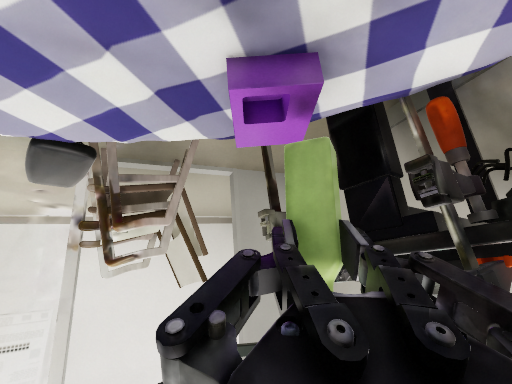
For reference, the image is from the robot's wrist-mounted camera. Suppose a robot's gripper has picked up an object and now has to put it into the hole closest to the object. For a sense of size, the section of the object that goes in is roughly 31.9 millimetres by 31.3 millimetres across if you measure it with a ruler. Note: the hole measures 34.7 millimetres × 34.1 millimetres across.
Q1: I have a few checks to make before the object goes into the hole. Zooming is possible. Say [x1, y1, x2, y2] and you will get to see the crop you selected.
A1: [190, 20, 490, 320]
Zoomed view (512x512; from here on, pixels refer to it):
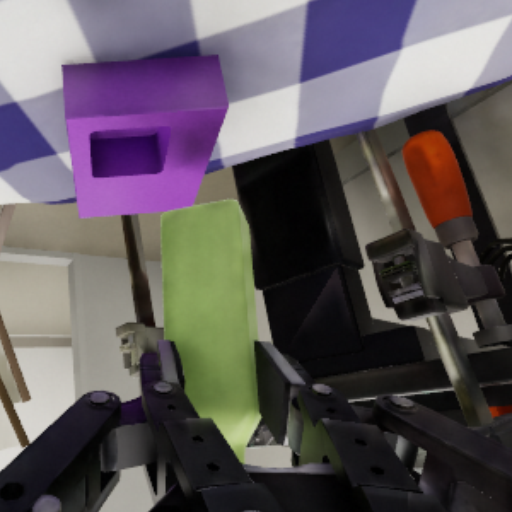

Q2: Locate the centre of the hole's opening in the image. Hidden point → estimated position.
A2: (129,154)

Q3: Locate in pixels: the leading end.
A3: (205,216)

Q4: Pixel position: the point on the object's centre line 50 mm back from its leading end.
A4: (212,333)

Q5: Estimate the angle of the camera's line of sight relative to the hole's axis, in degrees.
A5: 54 degrees

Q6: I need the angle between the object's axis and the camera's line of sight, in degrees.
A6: 68 degrees

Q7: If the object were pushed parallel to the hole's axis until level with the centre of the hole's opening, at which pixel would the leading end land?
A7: (193,149)

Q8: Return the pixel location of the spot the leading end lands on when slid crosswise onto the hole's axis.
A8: (137,222)

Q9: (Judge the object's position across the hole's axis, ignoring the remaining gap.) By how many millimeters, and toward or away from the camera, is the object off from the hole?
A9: 6 mm away from the camera.

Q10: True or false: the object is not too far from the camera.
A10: False

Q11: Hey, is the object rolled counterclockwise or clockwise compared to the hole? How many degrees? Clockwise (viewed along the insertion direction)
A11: counterclockwise, 27 degrees

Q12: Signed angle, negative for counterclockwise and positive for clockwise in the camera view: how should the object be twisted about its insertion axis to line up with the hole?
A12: 27°

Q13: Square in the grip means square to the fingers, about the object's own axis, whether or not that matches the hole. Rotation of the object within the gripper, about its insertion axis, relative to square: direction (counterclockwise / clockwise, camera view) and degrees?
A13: counterclockwise, 24°

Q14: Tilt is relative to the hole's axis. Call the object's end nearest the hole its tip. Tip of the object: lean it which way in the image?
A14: Left

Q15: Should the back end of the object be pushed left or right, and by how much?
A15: Right, 6°

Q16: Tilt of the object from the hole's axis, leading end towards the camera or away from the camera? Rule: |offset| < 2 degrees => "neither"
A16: towards

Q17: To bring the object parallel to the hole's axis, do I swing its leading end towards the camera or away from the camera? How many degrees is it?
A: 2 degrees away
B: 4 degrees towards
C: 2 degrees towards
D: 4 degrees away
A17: D

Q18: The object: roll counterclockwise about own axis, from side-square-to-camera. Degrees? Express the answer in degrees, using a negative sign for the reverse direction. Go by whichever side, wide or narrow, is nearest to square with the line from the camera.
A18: 12
